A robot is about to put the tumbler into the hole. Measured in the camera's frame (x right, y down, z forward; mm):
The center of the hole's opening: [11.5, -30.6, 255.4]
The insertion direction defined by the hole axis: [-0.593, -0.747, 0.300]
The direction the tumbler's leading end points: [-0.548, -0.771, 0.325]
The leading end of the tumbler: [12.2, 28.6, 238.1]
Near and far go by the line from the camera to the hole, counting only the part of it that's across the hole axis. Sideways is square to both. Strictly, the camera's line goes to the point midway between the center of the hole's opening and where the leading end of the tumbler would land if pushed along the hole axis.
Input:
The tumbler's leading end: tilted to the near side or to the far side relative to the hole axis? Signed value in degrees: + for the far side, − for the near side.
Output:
2
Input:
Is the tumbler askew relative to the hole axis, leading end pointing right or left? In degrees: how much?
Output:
3° right
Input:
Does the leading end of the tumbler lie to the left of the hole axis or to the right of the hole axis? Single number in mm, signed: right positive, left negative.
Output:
-36.2
